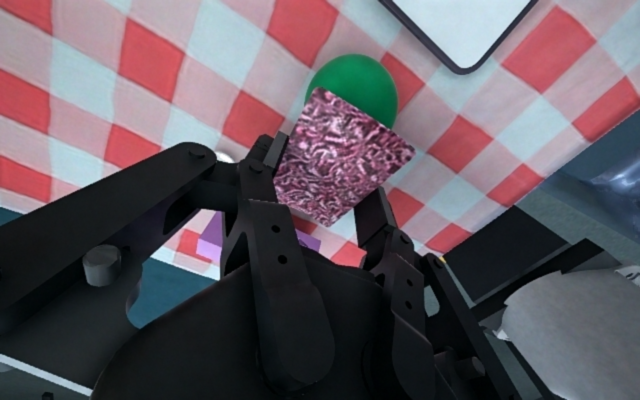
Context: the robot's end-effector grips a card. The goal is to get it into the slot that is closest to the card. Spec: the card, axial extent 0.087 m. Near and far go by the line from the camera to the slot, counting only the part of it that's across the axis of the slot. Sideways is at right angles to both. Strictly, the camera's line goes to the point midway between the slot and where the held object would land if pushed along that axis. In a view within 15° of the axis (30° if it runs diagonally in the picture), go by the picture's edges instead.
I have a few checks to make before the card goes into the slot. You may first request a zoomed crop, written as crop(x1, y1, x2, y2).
crop(200, 50, 410, 260)
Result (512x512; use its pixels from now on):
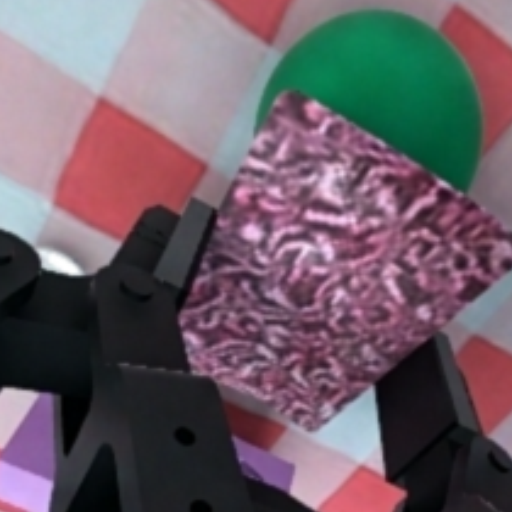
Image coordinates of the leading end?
[232, 391]
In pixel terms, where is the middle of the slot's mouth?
[193, 440]
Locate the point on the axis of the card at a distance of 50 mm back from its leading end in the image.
[317, 289]
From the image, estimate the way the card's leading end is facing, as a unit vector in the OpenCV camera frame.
[-0.47, 0.51, 0.72]
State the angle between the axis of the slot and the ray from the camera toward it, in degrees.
31°
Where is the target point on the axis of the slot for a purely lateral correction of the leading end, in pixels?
[237, 382]
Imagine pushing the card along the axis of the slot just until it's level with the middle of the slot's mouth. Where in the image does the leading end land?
[188, 448]
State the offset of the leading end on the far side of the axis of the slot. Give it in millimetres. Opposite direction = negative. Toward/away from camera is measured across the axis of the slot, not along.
-3.8
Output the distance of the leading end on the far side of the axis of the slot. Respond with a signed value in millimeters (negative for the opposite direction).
-3.8
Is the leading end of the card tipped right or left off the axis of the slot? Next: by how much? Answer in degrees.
left, 1°
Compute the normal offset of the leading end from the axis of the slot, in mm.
3.8 mm
